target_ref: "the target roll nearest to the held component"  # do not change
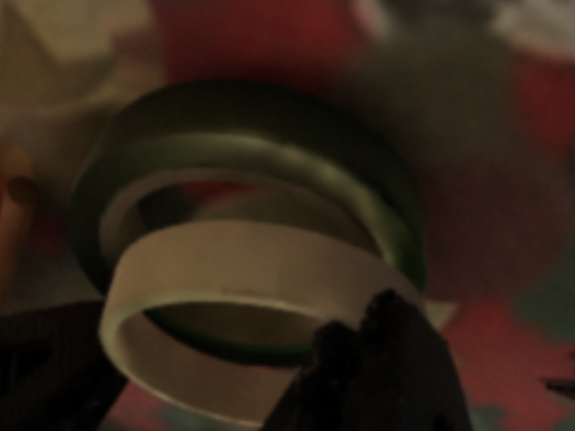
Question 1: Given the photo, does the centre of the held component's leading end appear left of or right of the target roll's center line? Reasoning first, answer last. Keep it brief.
Leading end at (269, 314), target roll at (240, 275)
Gap along the axis ≈ 9.0 mm
Pushed straight on, it lands at (276, 270)
Its miss has a component of 34.6 px right
Scale that way ≈ 5.98 px/mm
Offset = 34.6 / 5.98 = 5.8 mm
Answer: right
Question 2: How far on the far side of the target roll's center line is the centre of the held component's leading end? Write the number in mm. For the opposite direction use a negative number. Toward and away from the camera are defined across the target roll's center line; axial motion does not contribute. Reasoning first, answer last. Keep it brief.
Leading end at (269, 314), target roll at (240, 275)
Gap along the axis ≈ 9.0 mm
Pushed straight on, it lands at (276, 270)
Its miss has a component of 12.7 px toward the camera
Scale that way ≈ 3.57 px/mm
Offset = 12.7 / 3.57 = 3.6 mm
Answer: -3.6
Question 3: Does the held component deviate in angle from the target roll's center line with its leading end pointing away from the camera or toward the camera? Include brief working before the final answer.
Leading end at (269, 314)
10 mm back along its center line: (261, 372)
If it were straight, that would be at (260, 369)
The difference has a component of 3.2 px away from the camera
At about 3.17 px/mm, that's 3.2 / 3.17 = 1.0 mm
Its tail end leans asin(1.0 / 10) = 6° that way, so its leading end points toward the camera
Answer: toward
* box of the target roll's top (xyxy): [64, 133, 427, 368]
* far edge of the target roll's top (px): (226, 364)
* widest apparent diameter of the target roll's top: 370 px
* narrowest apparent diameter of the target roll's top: 226 px
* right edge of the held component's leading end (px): (420, 339)
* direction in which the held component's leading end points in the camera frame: [0.00, -0.72, 0.70]
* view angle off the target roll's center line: 54 deg
